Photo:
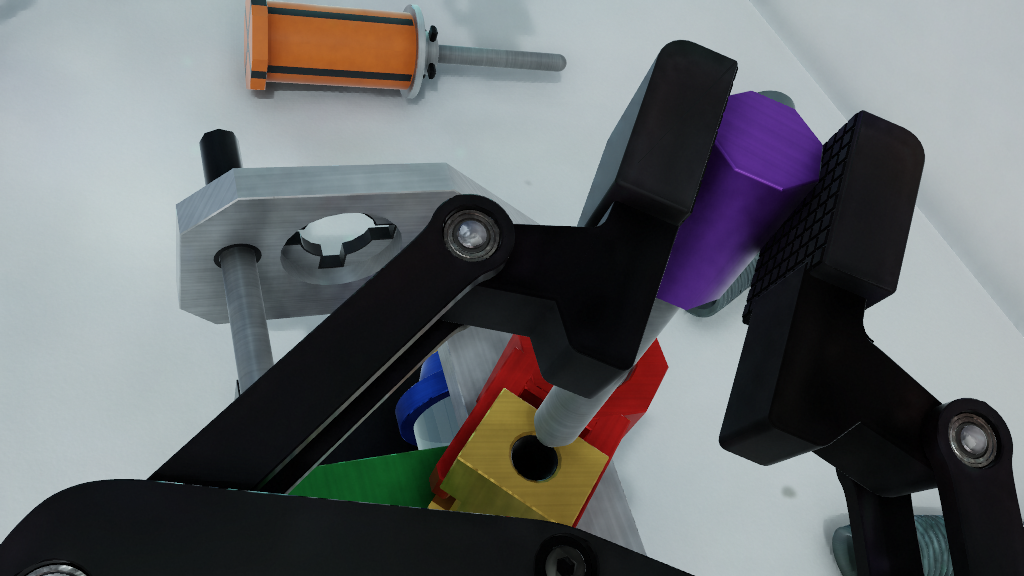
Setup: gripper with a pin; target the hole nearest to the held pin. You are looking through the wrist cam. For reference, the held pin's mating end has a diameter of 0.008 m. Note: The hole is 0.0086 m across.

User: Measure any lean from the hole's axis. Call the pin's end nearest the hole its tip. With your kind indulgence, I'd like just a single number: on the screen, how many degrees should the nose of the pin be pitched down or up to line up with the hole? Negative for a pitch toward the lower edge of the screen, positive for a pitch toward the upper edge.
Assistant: -2°
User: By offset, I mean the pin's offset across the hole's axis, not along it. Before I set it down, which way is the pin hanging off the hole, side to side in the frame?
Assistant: Left
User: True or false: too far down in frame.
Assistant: True
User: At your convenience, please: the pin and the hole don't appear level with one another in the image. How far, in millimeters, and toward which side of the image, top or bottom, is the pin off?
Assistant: Toward the bottom, 2.5 mm
